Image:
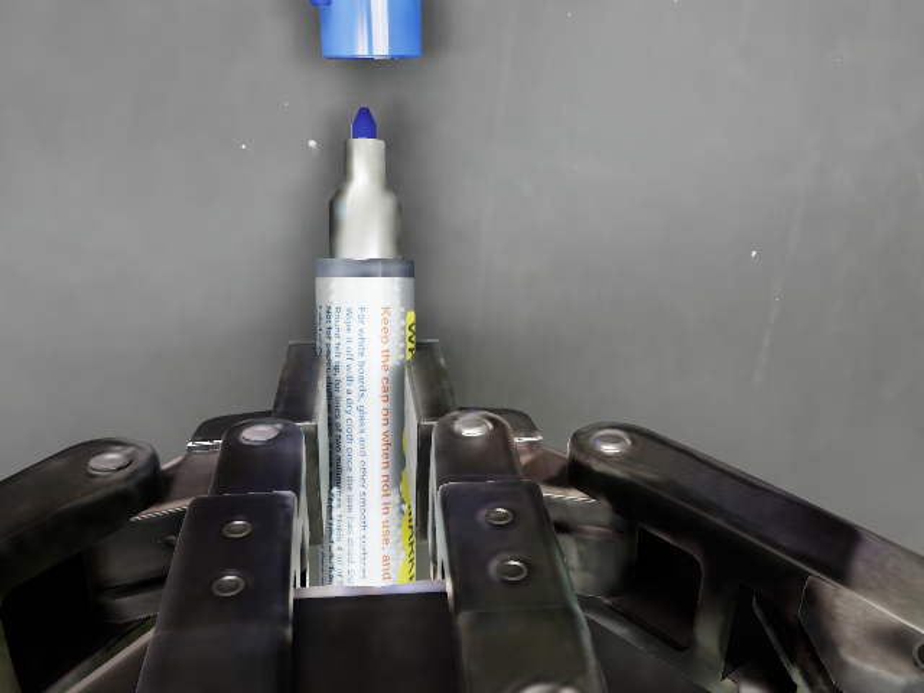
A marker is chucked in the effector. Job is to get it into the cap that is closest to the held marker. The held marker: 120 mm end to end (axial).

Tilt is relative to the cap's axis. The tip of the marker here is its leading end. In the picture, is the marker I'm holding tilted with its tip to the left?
No

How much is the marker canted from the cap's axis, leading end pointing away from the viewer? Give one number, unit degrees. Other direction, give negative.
14
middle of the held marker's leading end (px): [364, 106]
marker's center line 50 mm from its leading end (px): [366, 383]
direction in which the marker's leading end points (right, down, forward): [0.00, -1.00, -0.07]
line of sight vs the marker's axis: 78 degrees
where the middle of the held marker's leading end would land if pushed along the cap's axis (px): [362, 57]
